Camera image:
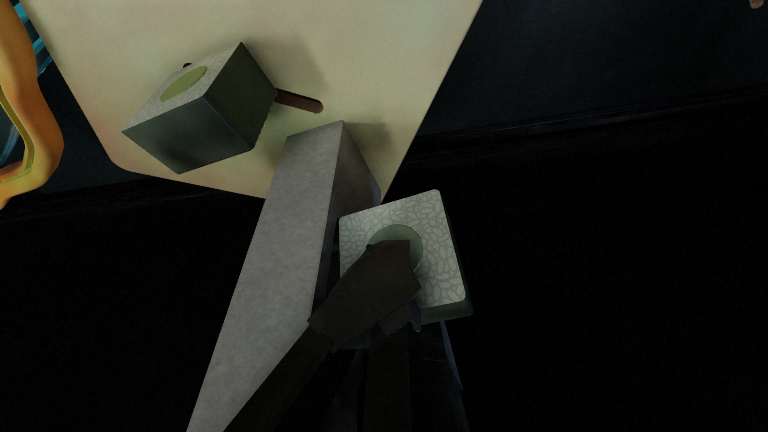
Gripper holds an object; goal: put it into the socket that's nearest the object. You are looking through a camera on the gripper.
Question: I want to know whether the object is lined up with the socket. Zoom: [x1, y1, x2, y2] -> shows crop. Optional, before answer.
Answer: [270, 180, 480, 390]
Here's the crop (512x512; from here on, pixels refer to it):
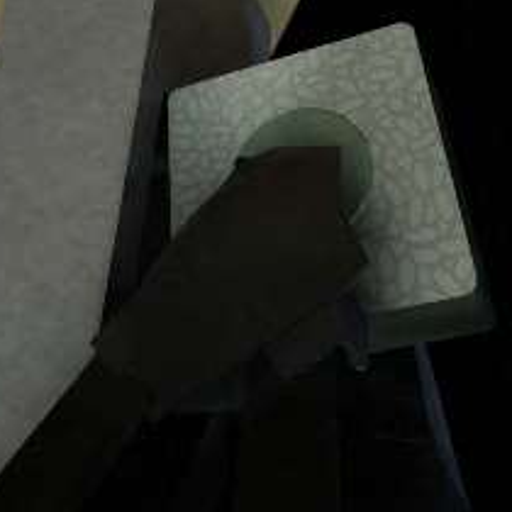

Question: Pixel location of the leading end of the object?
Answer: (203, 232)

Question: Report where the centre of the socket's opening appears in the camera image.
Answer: (183, 237)

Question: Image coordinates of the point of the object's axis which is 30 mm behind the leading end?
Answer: (402, 184)

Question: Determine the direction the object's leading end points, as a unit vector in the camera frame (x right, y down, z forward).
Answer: [-0.93, 0.27, 0.24]

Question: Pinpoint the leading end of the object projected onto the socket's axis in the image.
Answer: (205, 234)

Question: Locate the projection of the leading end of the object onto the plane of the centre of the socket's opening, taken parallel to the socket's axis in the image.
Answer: (181, 235)

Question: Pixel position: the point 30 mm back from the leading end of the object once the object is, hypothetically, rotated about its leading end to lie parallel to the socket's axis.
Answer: (406, 204)

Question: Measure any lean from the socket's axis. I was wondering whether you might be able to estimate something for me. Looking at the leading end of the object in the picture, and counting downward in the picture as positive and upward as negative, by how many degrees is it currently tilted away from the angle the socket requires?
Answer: +5°

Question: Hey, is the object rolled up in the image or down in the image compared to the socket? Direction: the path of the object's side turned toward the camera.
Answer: Down

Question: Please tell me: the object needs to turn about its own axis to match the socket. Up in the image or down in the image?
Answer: Up

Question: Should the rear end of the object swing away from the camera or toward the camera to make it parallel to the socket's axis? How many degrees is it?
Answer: Toward, 1 degree

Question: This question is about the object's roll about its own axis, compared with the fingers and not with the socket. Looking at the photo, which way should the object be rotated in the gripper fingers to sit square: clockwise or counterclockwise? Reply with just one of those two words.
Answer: clockwise
